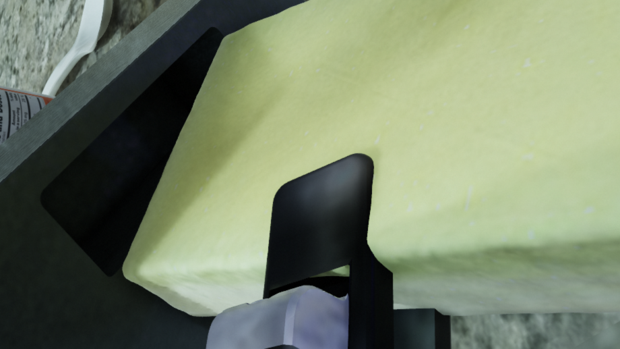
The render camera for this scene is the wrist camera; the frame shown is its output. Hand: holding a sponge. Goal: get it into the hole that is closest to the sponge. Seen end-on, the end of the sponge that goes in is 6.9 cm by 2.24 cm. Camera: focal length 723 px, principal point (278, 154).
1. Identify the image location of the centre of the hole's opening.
(167, 139)
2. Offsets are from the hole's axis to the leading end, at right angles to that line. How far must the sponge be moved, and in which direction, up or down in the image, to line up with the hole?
9.6 mm up
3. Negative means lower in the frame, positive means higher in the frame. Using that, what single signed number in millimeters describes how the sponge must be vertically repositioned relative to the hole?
+9.6 mm
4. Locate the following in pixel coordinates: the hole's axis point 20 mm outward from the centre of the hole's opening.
(213, 122)
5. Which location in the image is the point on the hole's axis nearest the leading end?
(193, 129)
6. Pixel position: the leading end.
(204, 168)
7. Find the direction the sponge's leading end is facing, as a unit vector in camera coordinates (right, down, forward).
[-0.71, 0.16, 0.69]
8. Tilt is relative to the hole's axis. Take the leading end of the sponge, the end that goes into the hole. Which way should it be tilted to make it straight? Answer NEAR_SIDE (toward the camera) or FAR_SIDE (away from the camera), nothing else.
FAR_SIDE
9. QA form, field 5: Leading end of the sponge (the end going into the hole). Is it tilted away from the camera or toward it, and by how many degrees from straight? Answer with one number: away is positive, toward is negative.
-3.4°
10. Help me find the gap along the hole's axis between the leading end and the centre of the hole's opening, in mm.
11.8
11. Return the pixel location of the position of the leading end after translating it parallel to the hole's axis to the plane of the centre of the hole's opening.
(177, 175)
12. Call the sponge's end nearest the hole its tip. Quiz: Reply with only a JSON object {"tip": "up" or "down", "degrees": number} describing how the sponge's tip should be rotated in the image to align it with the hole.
{"tip": "down", "degrees": 1.9}
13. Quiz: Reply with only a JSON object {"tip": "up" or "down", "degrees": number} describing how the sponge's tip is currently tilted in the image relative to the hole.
{"tip": "up", "degrees": 1.9}
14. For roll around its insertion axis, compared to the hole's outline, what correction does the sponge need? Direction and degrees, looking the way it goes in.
Clockwise 17.0°
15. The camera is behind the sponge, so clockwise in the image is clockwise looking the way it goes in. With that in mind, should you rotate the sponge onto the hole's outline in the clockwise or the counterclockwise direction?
Rotate it in the clockwise direction.
